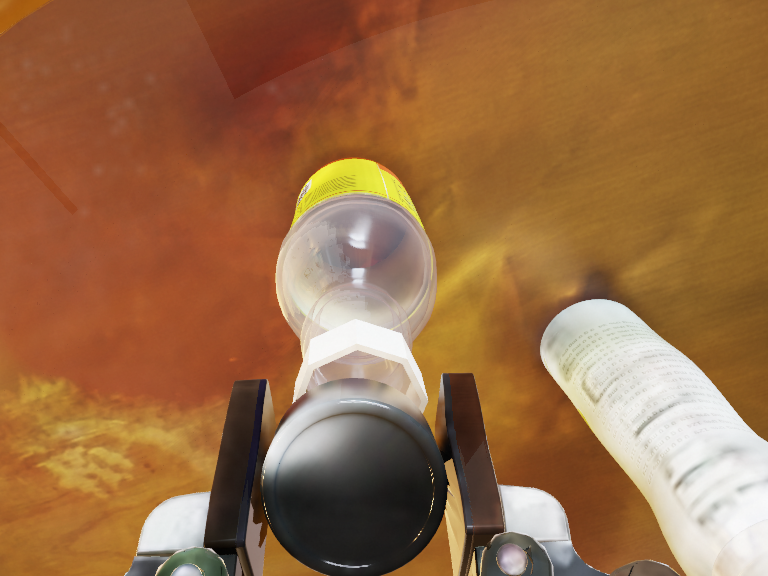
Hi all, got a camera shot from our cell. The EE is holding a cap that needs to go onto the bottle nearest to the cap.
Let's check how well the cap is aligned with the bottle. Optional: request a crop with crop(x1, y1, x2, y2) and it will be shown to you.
crop(170, 260, 480, 570)
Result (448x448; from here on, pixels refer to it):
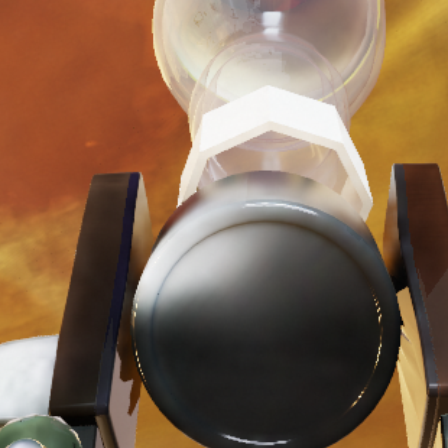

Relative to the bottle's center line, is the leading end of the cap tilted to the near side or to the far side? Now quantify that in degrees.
far side, 13°

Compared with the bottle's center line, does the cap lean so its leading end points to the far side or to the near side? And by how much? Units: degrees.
far side, 13°

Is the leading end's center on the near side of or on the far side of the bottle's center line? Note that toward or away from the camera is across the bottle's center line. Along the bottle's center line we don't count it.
far side

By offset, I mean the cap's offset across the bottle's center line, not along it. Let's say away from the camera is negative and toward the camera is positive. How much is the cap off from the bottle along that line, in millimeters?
-8 mm

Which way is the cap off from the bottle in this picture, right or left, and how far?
Left, 2 mm

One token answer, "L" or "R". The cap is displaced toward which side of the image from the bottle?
L
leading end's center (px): x=265, y=284
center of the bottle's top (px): x=274, y=210
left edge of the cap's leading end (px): x=145, y=290
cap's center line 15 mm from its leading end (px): x=266, y=327
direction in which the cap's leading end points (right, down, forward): [-0.06, -0.11, 0.99]
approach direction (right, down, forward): [-0.06, -0.34, 0.94]
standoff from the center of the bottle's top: 8 mm
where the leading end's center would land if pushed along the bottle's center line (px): x=264, y=256
